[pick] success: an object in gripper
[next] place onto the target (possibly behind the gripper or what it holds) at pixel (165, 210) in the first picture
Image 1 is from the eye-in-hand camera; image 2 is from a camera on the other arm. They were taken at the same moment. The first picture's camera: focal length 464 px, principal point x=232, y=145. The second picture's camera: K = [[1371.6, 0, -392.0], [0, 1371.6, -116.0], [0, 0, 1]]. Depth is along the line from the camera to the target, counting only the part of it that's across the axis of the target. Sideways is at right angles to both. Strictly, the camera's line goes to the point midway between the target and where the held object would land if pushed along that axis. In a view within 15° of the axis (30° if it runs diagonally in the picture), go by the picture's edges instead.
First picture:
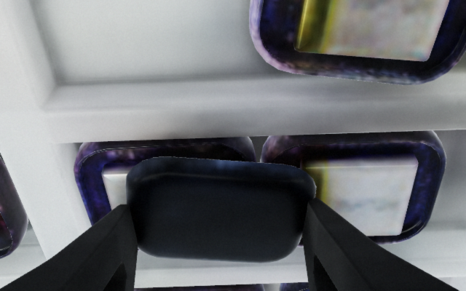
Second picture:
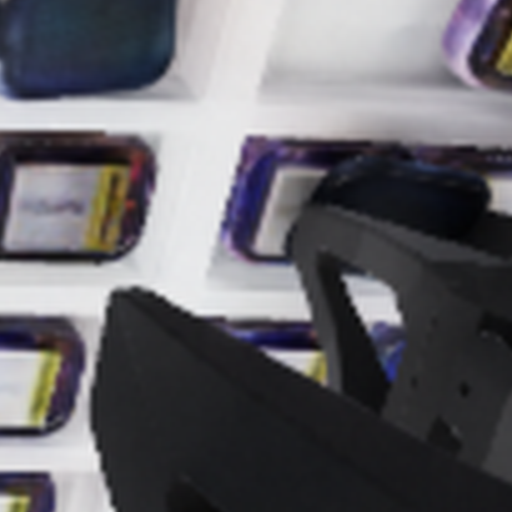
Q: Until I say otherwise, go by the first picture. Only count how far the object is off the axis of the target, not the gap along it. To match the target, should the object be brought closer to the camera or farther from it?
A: Farther
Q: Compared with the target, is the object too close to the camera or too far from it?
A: Too close
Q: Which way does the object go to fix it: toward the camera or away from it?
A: Away from the camera, 4.2 mm.
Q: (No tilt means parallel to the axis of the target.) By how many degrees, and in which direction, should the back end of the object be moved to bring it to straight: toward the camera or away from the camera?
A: 7°, toward the camera
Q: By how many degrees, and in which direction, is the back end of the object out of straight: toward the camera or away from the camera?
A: 7°, away from the camera
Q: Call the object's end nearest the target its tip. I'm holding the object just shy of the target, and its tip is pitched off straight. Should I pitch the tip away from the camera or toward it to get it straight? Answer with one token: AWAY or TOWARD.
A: AWAY
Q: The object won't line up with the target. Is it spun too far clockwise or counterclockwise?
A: It's spun 9° too far clockwise.
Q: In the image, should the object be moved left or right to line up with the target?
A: Left
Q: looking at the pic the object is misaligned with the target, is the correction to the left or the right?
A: to the left
